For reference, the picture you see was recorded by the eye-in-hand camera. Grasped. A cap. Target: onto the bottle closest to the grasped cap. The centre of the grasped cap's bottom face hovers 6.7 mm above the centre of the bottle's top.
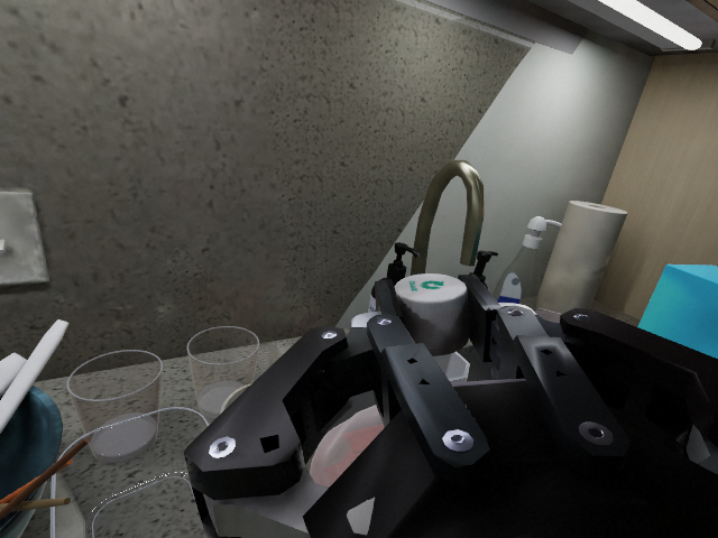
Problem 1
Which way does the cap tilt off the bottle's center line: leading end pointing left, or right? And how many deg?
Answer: Right, 10.5 deg
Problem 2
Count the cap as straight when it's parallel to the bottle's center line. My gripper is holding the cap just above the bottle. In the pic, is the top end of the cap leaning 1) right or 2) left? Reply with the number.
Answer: 2
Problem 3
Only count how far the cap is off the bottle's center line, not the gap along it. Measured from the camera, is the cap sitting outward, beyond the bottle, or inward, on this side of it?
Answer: Outward
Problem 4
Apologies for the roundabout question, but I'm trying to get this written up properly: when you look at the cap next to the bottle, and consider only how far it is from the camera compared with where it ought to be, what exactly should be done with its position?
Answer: Move it closer to the camera
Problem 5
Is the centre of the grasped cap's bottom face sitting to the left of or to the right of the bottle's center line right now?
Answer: Left
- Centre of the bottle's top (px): [438, 360]
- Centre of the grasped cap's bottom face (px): [429, 335]
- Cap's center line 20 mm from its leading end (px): [430, 293]
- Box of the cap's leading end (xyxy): [392, 317, 468, 356]
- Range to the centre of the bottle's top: 16.6 cm
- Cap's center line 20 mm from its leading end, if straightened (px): [439, 293]
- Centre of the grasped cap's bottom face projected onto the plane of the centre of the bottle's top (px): [426, 348]
